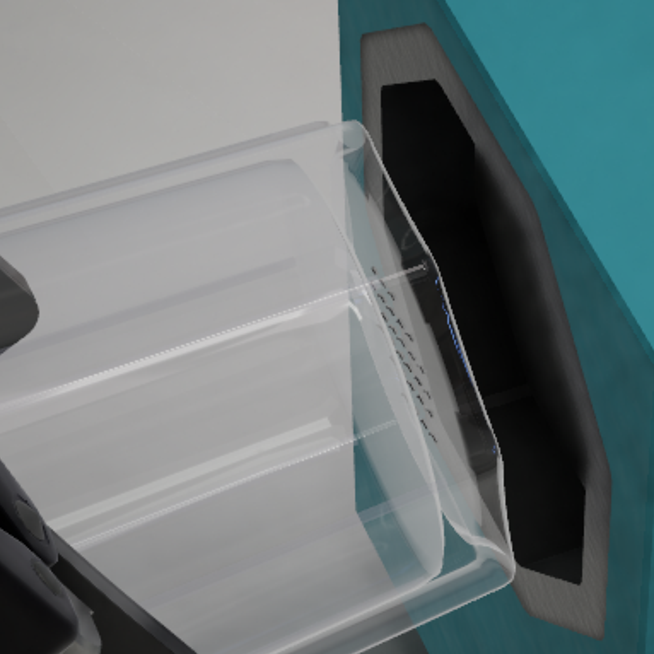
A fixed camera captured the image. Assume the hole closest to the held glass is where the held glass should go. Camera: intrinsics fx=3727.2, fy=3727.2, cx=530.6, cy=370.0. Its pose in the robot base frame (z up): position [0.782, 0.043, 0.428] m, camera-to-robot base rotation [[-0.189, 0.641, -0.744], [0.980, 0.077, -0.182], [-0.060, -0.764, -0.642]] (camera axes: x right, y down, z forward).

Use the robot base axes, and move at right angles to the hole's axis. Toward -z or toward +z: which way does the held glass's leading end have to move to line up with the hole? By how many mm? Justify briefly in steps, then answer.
Move toward the bottom of the picture ≈ 0.6 mm, along [0.54, 0.37, -0.76]
Move further from the camera ≈ -1.6 mm, along [-0.62, -0.42, -0.66]
z: 0.6 × -0.76 + -1.6 × -0.66 = 0.6 mm
=> 0.6 mm +z

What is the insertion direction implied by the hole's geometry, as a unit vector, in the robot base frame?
[-0.56, 0.83, 0.00]

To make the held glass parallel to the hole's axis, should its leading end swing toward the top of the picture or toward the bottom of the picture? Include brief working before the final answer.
Leading end at [421, 345]
50 mm back along its center line: [72, 471]
If it were straight, that would be at [70, 457]
The difference has a component of 14.7 px toward the bottom of the picture
At about 7.56 px/mm, that's 14.7 / 7.56 = 1.9 mm
Its rear end leans asin(1.9 / 50) = 2° that way, so its leading end points toward the top of the picture
=> down

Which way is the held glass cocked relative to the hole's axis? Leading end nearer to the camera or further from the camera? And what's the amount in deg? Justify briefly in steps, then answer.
Leading end at [421, 345]
50 mm back along its center line: [72, 471]
If it were straight, that would be at [70, 457]
The difference has a component of 4.5 px further from the camera
At about 1.11 px/mm, that's 4.5 / 1.11 = 4.1 mm
Its rear end leans asin(4.1 / 50) = 5° that way, so its leading end points nearer to the camera
=> 5° nearer

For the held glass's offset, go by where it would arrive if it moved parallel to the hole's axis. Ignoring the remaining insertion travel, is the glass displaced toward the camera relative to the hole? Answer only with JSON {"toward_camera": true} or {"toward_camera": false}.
{"toward_camera": false}

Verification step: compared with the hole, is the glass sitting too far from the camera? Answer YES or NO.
YES

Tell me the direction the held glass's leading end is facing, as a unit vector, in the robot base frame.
[-0.53, 0.84, 0.08]
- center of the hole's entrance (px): [479, 331]
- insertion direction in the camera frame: [0.92, -0.30, 0.27]
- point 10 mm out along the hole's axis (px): [410, 353]
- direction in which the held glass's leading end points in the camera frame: [0.92, -0.34, 0.19]
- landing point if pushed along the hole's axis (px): [475, 328]
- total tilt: 5°
